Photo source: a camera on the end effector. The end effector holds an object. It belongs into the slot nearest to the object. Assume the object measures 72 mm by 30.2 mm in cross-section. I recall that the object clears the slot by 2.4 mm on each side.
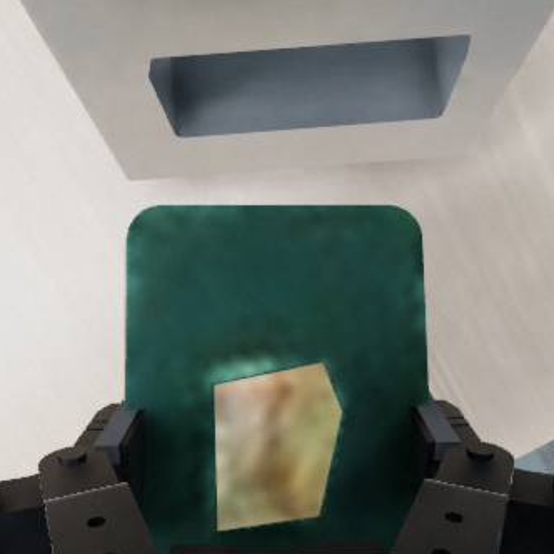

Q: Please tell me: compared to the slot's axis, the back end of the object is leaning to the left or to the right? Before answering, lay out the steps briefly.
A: Leading end at [273, 221]
50 mm back along its center line: [276, 416]
If it were straight, that would be at [289, 415]
The difference has a component of 13.1 px to the left
At about 4.04 px/mm, that's 13.1 / 4.04 = 3.2 mm
Its back end leans asin(3.2 / 50) = 4° that way, so its leading end points to the right
Final answer: left
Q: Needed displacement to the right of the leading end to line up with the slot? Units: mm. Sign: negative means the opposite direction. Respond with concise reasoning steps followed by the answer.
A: Leading end at [273, 221], slot at [308, 92]
Gap along the axis ≈ 31.6 mm
Pushed straight in, it lands at [264, 107]
Its miss has a component of 45.4 px to the left
Scale that way ≈ 3.85 px/mm
Offset = 45.4 / 3.85 = 11.8 mm
Final answer: 11.8
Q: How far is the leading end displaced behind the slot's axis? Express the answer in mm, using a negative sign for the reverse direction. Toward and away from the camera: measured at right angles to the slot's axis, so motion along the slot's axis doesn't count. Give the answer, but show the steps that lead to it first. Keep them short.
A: Leading end at [273, 221], slot at [308, 92]
Gap along the axis ≈ 31.6 mm
Pushed straight in, it lands at [264, 107]
Its miss has a component of 11.4 px away from the viewer
Scale that way ≈ 2.22 px/mm
Offset = 11.4 / 2.22 = 5.1 mm
Final answer: 5.1
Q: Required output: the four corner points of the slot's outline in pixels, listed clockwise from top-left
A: [142, 59], [478, 33], [440, 118], [172, 138]
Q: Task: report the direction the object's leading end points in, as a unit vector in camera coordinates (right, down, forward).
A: [-0.02, -0.99, 0.13]
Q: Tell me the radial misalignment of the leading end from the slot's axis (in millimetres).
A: 12.9
